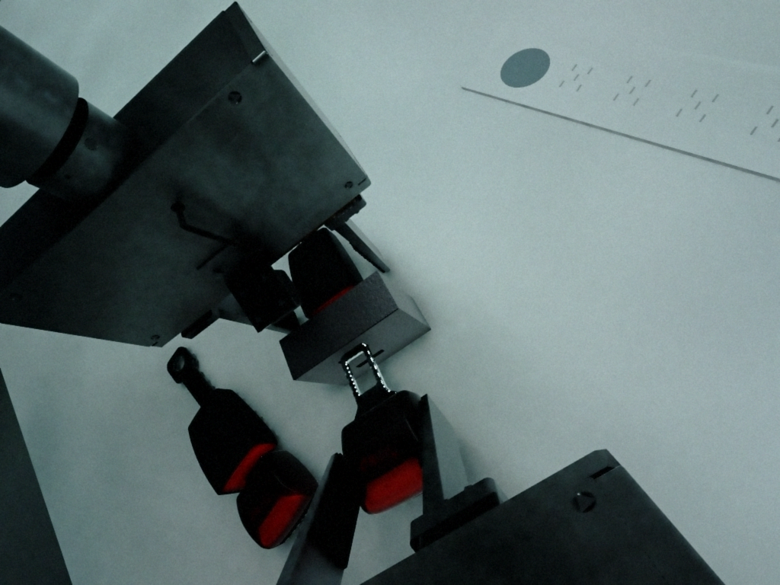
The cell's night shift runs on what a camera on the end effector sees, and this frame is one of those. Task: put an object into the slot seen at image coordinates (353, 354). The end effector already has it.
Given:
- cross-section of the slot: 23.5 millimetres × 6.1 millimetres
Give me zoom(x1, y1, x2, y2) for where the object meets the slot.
zoom(260, 260, 450, 450)
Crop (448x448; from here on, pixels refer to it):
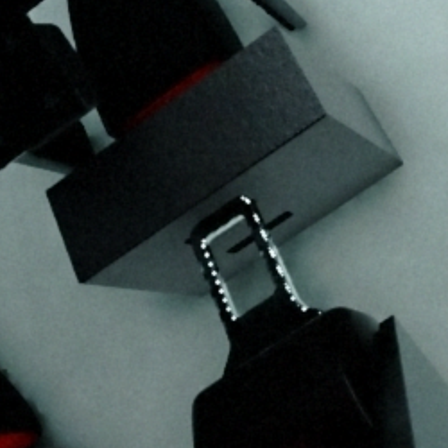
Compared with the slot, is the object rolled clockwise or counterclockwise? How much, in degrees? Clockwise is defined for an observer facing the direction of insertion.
0 deg
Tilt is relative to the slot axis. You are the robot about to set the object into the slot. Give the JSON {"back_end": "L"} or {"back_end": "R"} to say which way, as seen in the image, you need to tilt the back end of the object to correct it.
{"back_end": "R"}
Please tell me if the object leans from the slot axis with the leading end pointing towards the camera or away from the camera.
away
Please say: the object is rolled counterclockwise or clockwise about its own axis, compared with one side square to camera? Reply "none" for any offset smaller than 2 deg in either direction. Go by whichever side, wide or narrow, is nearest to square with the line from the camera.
counterclockwise
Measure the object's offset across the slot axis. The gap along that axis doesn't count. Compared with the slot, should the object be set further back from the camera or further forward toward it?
Further back
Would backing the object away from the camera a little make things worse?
No
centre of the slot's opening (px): (220, 222)
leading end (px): (218, 211)
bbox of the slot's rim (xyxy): [182, 197, 258, 245]
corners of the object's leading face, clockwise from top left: (188, 228), (242, 191), (248, 193), (194, 230)
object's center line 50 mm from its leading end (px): (293, 388)
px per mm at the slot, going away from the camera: 1.3
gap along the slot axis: 3.0 mm
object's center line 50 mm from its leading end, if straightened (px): (301, 389)
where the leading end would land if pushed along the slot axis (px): (213, 201)
